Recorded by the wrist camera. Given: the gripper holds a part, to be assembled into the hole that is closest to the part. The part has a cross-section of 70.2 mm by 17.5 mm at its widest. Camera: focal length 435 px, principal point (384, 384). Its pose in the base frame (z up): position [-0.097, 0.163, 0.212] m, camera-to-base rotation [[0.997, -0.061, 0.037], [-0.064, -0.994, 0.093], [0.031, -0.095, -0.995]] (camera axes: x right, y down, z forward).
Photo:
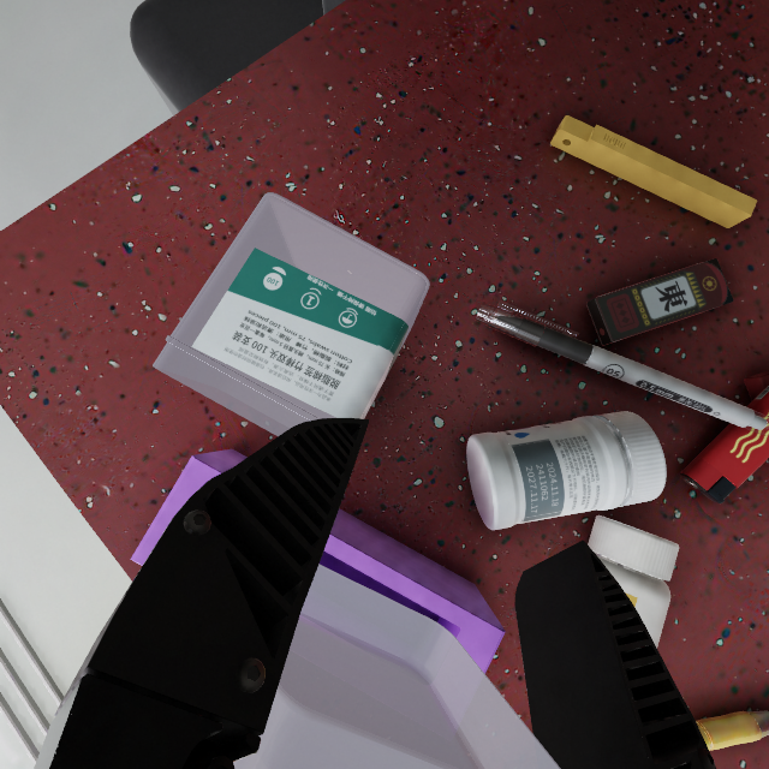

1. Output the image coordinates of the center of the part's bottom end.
(347, 609)

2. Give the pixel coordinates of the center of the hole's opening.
(353, 605)

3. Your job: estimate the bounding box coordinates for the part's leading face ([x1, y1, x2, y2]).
[244, 541, 439, 671]

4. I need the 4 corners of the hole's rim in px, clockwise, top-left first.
(277, 524), (461, 628), (430, 688), (244, 583)

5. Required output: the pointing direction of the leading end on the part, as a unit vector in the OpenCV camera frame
[-0.27, 0.02, 0.96]

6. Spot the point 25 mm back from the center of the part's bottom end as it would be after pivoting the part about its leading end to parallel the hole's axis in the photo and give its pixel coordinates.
(342, 648)

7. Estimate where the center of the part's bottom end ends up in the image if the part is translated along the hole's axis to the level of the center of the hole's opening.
(349, 588)

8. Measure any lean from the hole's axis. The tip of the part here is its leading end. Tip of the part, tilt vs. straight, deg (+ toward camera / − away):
2°

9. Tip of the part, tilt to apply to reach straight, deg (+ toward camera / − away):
-2°

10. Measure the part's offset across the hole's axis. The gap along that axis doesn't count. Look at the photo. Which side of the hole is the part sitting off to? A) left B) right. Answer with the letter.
A

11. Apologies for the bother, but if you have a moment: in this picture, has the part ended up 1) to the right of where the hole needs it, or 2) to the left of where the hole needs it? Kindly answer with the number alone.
2

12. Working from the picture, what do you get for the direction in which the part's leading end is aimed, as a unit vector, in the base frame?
[-0.24, 0.08, -0.97]

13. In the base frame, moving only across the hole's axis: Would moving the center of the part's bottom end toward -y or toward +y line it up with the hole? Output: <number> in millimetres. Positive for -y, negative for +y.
6

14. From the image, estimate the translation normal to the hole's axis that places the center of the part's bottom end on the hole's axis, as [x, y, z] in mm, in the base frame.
[0.8, -5.9, 0.0]

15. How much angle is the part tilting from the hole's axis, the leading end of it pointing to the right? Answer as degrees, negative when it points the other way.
-14

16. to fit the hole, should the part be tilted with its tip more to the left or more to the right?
right

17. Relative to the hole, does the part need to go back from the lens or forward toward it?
Back from the lens, 6 mm.
